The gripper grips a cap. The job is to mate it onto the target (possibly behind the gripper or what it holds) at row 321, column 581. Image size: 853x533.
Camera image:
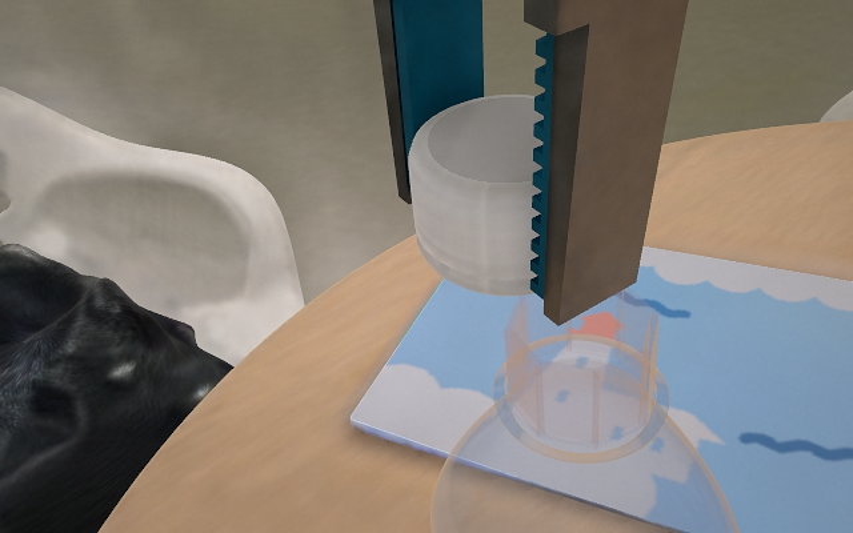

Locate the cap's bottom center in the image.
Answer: (509, 241)
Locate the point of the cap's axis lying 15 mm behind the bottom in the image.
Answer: (508, 171)
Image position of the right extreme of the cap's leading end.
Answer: (599, 240)
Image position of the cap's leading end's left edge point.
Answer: (421, 241)
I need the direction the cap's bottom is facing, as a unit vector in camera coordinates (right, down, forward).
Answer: [0.08, 0.76, 0.65]
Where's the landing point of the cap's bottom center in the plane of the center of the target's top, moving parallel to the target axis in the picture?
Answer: (512, 296)
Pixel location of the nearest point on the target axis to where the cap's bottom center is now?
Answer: (581, 264)
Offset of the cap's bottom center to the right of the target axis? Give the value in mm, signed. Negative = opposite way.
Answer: -12.3
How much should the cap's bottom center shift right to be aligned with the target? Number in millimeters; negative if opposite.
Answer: 12.3
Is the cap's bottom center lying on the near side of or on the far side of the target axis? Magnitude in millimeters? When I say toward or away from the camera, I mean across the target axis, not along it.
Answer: 7.7 mm to the far side
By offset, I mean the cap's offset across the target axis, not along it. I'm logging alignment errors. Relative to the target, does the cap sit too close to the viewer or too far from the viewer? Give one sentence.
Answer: It sits too far from the viewer.
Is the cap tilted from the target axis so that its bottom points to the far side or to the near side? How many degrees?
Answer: 5.1 degrees to the far side
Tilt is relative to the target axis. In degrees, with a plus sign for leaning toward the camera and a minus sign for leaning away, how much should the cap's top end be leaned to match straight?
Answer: -5.1°
